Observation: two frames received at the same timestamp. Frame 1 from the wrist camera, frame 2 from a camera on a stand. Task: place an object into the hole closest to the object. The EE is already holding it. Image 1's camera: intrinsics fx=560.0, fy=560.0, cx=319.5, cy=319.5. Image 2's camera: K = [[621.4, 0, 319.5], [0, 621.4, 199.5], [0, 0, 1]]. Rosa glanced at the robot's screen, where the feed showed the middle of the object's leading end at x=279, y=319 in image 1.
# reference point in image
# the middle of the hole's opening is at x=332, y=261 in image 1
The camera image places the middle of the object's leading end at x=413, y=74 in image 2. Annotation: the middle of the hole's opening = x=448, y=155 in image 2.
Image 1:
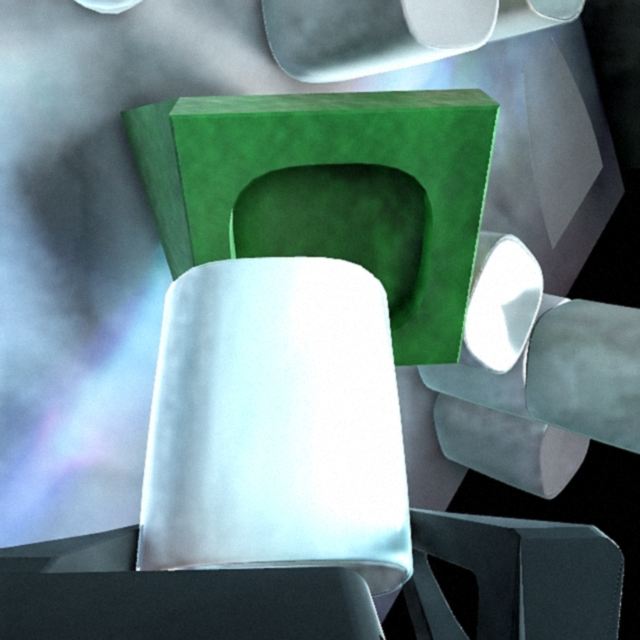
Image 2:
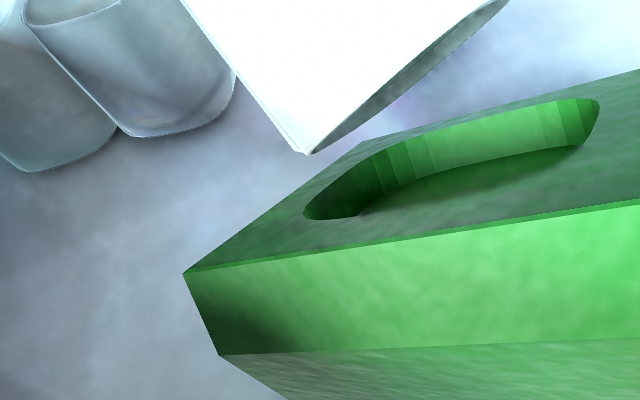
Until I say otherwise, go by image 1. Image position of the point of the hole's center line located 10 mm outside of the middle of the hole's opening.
x=334, y=274
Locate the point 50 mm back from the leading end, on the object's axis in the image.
x=279, y=452
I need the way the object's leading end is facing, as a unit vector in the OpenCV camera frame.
[-0.04, -0.84, 0.55]
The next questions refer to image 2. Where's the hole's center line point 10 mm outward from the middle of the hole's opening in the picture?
x=437, y=121
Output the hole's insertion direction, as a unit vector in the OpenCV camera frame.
[0.35, 0.91, 0.23]
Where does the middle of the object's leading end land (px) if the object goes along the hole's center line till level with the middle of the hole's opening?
x=435, y=141
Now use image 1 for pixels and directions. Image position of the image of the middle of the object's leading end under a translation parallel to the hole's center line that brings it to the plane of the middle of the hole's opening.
x=279, y=288
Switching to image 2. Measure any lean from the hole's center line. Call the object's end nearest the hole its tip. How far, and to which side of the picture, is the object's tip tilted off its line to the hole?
20° to the right
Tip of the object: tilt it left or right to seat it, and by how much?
Left by 20°
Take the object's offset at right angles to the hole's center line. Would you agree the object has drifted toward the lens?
No
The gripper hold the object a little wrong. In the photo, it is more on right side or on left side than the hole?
Left side
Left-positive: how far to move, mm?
-2 mm
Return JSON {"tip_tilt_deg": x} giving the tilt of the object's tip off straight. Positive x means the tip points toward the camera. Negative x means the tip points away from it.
{"tip_tilt_deg": 10}
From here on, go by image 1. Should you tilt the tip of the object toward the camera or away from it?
away
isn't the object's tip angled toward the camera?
yes
